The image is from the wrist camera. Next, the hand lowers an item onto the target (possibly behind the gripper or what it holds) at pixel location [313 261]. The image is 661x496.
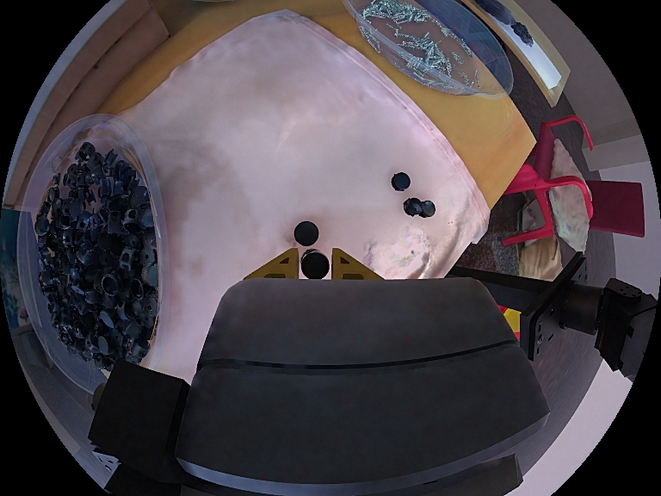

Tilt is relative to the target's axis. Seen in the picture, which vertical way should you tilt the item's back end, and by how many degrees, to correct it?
Up, 5.5°
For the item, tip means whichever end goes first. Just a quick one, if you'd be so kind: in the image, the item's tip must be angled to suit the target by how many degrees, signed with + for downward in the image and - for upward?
+5.5°
